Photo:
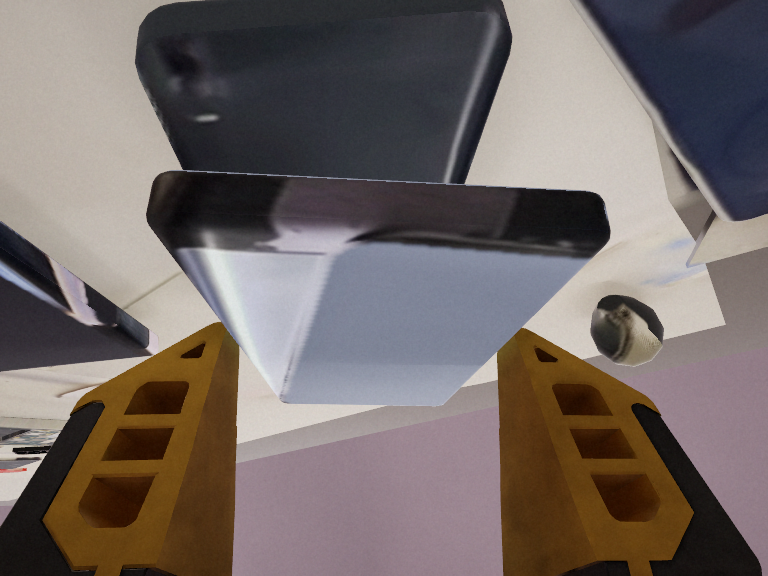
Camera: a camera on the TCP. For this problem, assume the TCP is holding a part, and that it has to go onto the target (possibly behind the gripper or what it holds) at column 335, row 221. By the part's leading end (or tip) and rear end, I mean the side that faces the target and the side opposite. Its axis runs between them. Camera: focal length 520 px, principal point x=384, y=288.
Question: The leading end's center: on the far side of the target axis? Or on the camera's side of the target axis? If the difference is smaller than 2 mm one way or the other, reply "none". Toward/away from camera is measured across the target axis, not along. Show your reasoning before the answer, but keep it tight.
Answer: Leading end at x=363, y=325, target at x=335, y=221
Gap along the axis ≈ 32.2 mm
Pushed straight on, it lands at x=352, y=220
Its miss has a component of 0.6 px away from the camera
Scale that way ≈ 1.77 px/mm
Offset = 0.6 / 1.77 = 0.3 mm
=> none
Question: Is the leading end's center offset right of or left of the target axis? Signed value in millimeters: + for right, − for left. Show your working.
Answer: Leading end at x=363, y=325, target at x=335, y=221
Gap along the axis ≈ 32.2 mm
Pushed straight on, it lands at x=352, y=220
Its miss has a component of 16.5 px right
Scale that way ≈ 3.45 px/mm
Offset = 16.5 / 3.45 = 4.8 mm
=> 4.8
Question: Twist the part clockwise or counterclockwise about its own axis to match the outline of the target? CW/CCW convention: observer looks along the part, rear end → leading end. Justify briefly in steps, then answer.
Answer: Across its leading end, its midline runs from x=231, y=322 to x=489, y=327
Matched to the target, that would run from x=232, y=323 to x=490, y=326
So it's rolled about 2° clockwise
=> counterclockwise
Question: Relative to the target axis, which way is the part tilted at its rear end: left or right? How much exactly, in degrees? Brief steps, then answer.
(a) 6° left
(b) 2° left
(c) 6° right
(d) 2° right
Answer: Leading end at x=363, y=325
10 mm back along its center line: x=363, y=361
If it were straight, that would be at x=367, y=361
The difference has a component of 4.1 px left
At about 3.87 px/mm, that's 4.1 / 3.87 = 1.1 mm
Its rear end leans asin(1.1 / 10) = 6° that way, so its leading end points right
=> a
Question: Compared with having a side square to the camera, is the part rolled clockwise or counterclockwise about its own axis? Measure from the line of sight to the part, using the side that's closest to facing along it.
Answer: clockwise
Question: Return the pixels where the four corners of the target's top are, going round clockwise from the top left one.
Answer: x=107, y=27, x=527, y=14, x=426, y=298, x=250, y=313
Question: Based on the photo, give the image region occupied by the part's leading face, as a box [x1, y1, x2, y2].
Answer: [173, 165, 600, 383]
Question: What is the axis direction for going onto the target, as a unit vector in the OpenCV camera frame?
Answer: [-0.12, -0.91, 0.39]
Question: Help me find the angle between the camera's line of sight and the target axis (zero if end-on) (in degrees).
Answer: 59°
